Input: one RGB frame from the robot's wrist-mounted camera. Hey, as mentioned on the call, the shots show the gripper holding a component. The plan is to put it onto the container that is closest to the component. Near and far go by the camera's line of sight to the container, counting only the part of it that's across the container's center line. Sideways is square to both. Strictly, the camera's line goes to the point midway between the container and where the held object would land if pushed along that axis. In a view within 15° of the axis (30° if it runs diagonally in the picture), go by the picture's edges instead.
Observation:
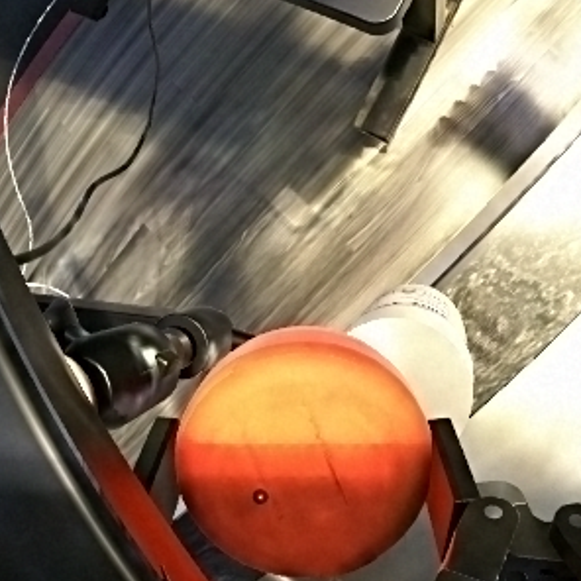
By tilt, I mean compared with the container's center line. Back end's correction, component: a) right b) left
b

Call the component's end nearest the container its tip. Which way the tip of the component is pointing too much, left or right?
It points too much to the left.
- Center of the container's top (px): (394, 396)
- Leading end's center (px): (305, 435)
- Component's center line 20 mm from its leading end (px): (304, 459)
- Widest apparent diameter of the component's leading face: 220 px
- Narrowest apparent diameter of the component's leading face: 203 px
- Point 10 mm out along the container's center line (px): (392, 403)
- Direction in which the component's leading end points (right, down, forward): [0.07, -0.10, 0.99]

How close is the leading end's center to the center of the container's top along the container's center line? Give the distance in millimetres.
Hard to tell at this size: roughly 42 to 65 mm. A closer look would settle it.
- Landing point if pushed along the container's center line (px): (336, 389)
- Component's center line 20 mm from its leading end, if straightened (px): (289, 458)
